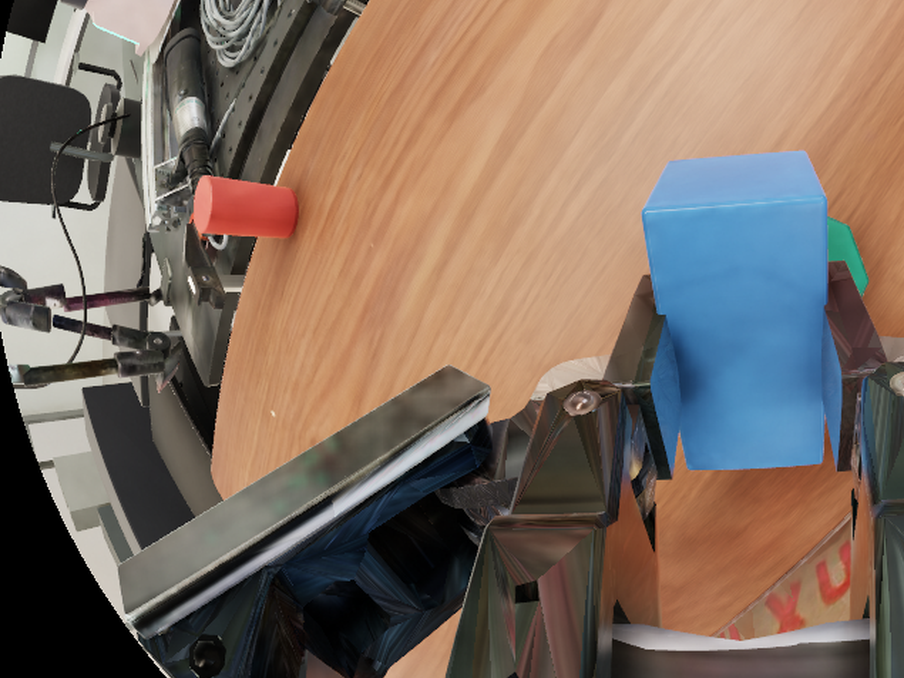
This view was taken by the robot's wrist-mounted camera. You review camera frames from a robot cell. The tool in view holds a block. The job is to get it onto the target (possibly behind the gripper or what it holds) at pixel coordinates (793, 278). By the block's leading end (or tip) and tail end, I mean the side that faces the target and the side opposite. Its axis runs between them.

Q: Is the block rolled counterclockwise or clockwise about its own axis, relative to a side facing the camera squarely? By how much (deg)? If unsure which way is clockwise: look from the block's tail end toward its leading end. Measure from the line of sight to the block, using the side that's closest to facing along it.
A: 3° counterclockwise

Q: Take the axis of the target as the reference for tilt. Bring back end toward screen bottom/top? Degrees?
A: Toward screen top, 24°

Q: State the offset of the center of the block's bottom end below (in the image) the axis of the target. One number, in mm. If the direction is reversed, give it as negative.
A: -0.3
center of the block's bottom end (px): x=746, y=282
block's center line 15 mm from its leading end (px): x=746, y=318
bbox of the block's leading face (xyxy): [666, 149, 811, 386]

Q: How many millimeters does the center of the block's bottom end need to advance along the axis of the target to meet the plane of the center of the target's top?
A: Unclear when looking along the axis: roughly 8 to 22 mm. A side view would settle it.
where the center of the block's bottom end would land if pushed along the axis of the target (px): x=756, y=277
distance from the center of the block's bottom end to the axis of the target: 9.8 mm
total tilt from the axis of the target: 25°
